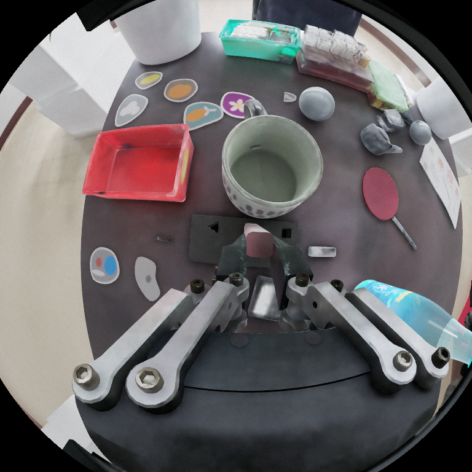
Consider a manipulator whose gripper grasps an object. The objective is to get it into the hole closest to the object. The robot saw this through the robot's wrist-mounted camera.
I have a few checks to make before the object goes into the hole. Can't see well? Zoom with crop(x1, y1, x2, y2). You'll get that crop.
crop(200, 180, 300, 280)
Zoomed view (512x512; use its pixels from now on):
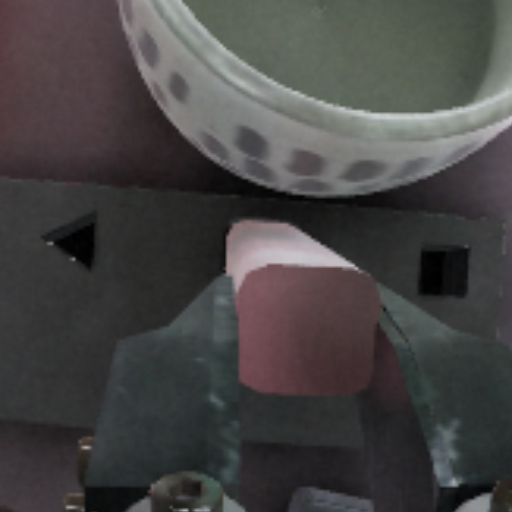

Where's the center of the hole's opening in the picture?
(263, 254)

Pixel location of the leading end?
(262, 254)

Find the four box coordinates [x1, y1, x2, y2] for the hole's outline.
[221, 216, 304, 292]

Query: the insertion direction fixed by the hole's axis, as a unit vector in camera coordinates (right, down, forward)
[-0.01, 0.01, 1.00]

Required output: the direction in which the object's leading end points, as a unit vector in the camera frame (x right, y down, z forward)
[0.03, -0.11, 0.99]

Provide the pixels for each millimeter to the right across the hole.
4.3

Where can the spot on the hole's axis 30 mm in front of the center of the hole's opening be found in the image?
(276, 248)

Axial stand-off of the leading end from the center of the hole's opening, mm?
Unclear from nearly end-on: probably 0 to 7 mm. A side view would settle it.

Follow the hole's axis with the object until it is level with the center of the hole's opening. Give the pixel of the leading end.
(262, 254)

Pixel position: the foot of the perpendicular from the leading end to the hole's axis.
(263, 254)

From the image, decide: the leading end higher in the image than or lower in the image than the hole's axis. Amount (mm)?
0.0 mm

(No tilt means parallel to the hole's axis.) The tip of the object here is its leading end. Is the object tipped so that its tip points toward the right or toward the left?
Its tip points toward the right.

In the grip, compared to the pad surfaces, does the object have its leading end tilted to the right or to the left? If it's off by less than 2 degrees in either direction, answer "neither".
neither

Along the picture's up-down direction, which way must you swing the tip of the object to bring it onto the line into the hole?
Downward

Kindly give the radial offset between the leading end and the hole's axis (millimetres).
0.2
